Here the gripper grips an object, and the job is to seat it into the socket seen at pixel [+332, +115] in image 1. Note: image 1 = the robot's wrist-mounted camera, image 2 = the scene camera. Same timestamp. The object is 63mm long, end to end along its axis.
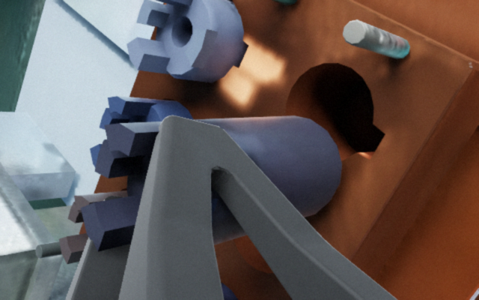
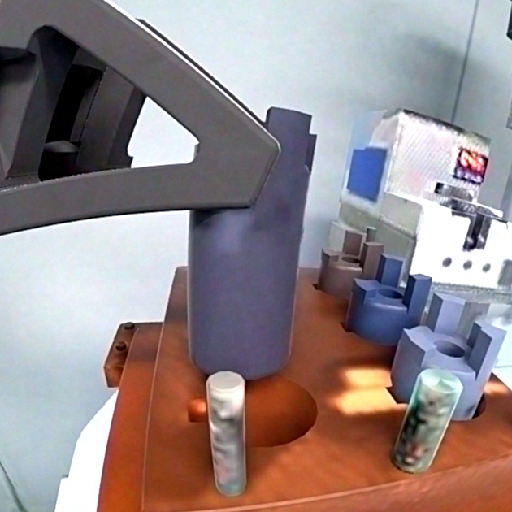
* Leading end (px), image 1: (300, 166)
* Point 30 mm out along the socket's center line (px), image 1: (271, 111)
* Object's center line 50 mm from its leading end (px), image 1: (166, 189)
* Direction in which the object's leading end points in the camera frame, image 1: [0.67, -0.07, 0.74]
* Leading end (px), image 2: (239, 354)
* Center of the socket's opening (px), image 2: (252, 407)
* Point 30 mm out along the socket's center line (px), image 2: (257, 296)
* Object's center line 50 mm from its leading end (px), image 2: (251, 166)
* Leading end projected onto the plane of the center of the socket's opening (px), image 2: (239, 371)
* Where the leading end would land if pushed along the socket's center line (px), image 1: (311, 165)
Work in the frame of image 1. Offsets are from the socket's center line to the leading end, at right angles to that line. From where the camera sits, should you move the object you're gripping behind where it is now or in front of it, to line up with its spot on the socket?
In front
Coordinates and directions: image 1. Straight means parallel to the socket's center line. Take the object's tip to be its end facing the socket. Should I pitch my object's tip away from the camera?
Yes.
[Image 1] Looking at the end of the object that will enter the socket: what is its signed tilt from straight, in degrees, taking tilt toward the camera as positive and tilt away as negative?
2.1°
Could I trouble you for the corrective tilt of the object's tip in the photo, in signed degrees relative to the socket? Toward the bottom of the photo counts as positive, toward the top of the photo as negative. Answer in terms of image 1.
+3.2°
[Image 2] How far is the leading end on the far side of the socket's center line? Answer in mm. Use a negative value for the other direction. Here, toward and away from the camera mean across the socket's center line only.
16
